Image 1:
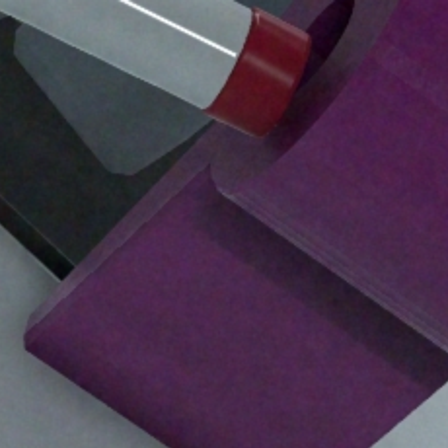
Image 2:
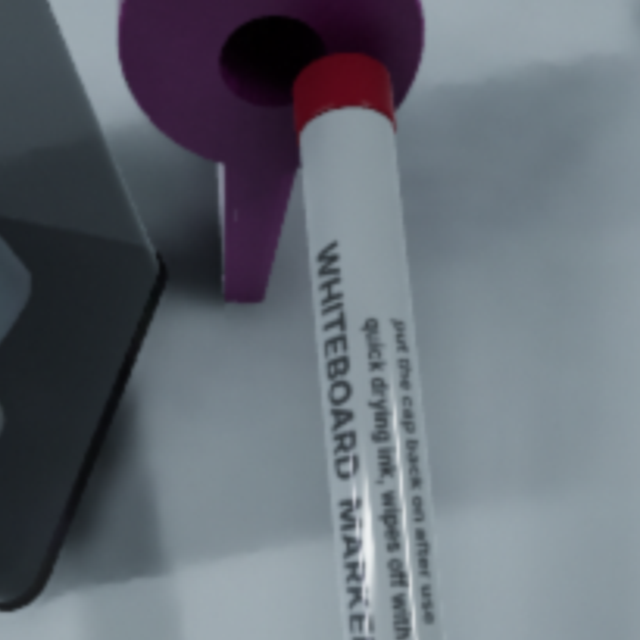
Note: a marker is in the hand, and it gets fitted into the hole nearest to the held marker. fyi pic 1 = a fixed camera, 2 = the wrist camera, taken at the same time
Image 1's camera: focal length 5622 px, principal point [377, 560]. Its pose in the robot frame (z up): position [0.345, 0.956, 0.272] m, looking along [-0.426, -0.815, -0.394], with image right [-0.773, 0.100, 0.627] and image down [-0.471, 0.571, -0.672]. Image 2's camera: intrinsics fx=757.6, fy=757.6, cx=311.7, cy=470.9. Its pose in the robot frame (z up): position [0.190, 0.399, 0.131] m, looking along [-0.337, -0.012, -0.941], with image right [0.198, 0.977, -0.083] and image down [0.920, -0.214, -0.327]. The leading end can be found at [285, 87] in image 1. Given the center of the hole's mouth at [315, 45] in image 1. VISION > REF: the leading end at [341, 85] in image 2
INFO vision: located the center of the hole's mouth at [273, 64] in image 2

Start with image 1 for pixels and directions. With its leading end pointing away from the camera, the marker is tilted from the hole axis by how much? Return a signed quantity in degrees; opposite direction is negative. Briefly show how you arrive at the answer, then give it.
If it were straight, the marker would be seen about 74° from end-on
It's seen about 79° from end-on
Its rear end leans 79 - 74 = 5° away from the camera, so its leading end points towards the camera
=> -5
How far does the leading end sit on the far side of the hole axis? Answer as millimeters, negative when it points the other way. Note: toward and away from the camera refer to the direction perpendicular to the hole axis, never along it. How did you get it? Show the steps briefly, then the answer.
Image 1: leading end at [285, 87], hole at [315, 45]
Image 2: leading end at [341, 85], hole at [273, 64]
Let g be the gap along the axis, d the offset away from image 1's camera, and s the offset downward in image 1
s ≈ 5.8 mm
In image 1 it looks 0.0 mm out along the axis: 0.96 g + 0.27 d = 0.0
In image 2 it looks 8.6 mm across the axis (right is positive): -0.91 d + 0.41 s = 8.6
Solving: g = 1.9 mm, d = -6.8 mm
=> -6.8
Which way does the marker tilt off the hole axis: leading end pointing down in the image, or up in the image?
Up
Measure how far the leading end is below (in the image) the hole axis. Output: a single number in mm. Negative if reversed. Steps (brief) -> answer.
Leading end at [285, 87], hole at [315, 45]
Gap along the axis ≈ 1.9 mm
Pushed straight in, it lands at [299, 97]
Its miss has a component of 51.4 px down in the image
Scale that way ≈ 8.91 px/mm
Offset = 51.4 / 8.91 = 5.8 mm
=> 5.8
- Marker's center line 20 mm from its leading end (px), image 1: [126, 10]
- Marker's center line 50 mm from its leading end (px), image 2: [376, 456]
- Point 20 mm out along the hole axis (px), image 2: [285, 189]
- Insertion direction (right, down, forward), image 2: [-0.09, -0.94, 0.33]
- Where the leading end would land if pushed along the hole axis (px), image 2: [339, 74]
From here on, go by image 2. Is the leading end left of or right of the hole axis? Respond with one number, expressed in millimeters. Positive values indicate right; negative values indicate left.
8.5
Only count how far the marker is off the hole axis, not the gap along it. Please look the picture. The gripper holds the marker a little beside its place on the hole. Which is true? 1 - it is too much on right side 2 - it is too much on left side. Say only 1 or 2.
1
